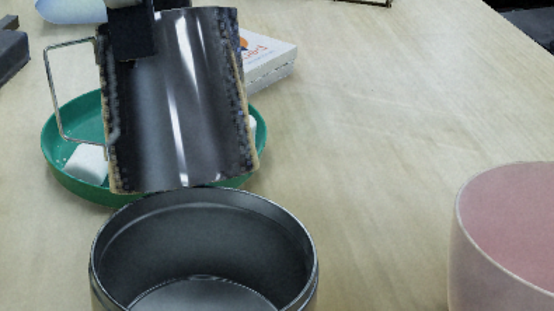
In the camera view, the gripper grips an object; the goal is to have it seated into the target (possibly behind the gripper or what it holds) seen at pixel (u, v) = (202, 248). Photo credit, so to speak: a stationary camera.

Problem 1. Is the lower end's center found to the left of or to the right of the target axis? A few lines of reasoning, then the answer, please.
Lower end at x=185, y=178, target at x=202, y=248
Gap along the axis ≈ 22.1 mm
Pushed straight in, it lands at x=185, y=213
Its miss has a component of 16.9 px left
Scale that way ≈ 1.92 px/mm
Offset = 16.9 / 1.92 = 8.8 mm
Final answer: left

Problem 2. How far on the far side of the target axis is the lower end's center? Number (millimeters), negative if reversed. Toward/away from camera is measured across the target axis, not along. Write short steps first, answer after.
Lower end at x=185, y=178, target at x=202, y=248
Gap along the axis ≈ 22.1 mm
Pushed straight in, it lands at x=185, y=213
Its miss has a component of 35.6 px to the far side
Scale that way ≈ 1.19 px/mm
Offset = 35.6 / 1.19 = 29.9 mm
Final answer: 29.9

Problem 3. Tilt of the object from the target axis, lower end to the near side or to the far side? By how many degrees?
27° to the near side

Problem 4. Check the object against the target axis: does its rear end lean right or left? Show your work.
Lower end at x=185, y=178
50 mm back along its center line: x=169, y=84
If it were straight, that would be at x=183, y=93
The difference has a component of 15.1 px left
At about 1.95 px/mm, that's 15.1 / 1.95 = 7.7 mm
Its rear end leans asin(7.7 / 50) = 9° that way, so its lower end points right
Final answer: left

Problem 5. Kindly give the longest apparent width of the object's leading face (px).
151

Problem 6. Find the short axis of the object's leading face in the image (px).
18

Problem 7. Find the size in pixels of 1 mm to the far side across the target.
1.3

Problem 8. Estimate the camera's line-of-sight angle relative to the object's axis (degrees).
83

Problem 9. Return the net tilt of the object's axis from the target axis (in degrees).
28
